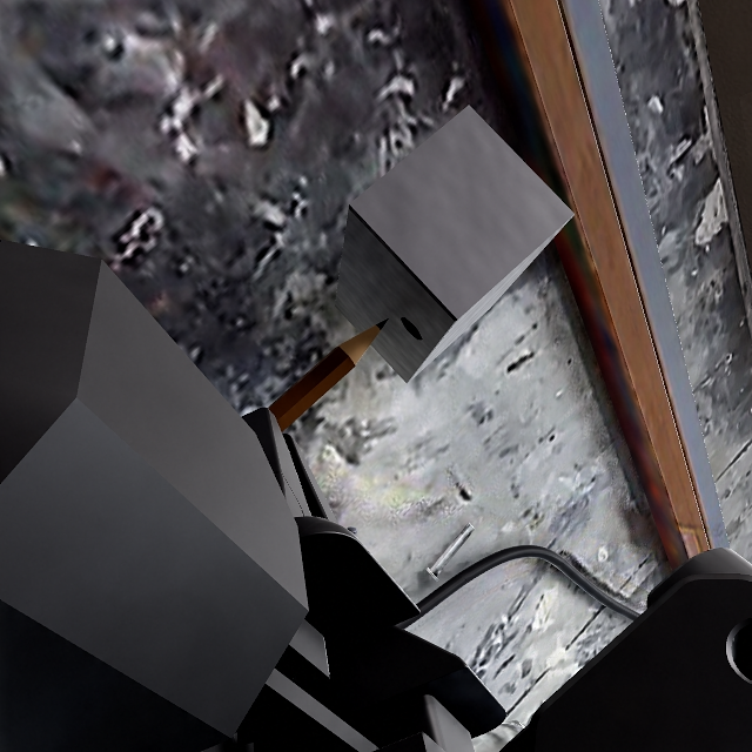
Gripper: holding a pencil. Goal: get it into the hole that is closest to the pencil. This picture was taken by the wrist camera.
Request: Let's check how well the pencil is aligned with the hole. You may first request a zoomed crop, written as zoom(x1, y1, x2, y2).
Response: zoom(290, 260, 470, 440)
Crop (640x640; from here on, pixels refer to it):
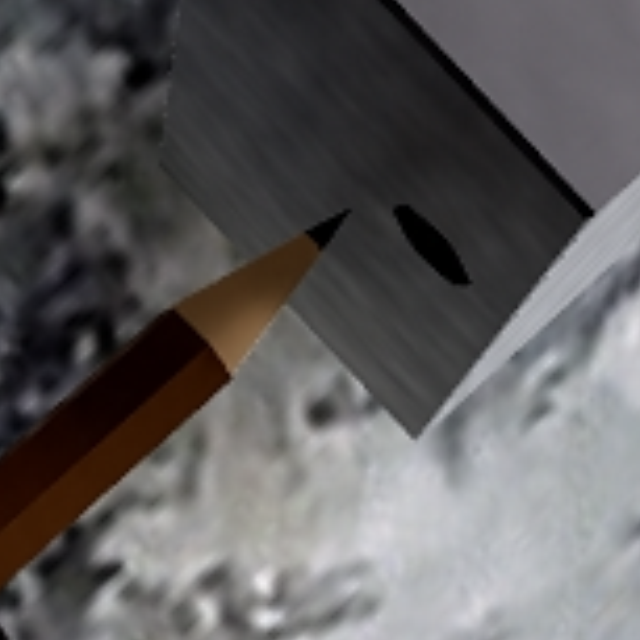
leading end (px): [352, 207]
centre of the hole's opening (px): [431, 246]
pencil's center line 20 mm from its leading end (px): [145, 391]
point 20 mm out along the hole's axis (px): [223, 432]
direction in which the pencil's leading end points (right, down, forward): [0.73, -0.66, 0.19]
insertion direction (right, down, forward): [0.73, -0.66, 0.19]
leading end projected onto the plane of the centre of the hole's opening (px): [369, 191]

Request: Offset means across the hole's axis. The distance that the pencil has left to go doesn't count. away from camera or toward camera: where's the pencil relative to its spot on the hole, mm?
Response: away from camera, 2.8 mm

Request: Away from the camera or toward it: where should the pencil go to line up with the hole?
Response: Toward it
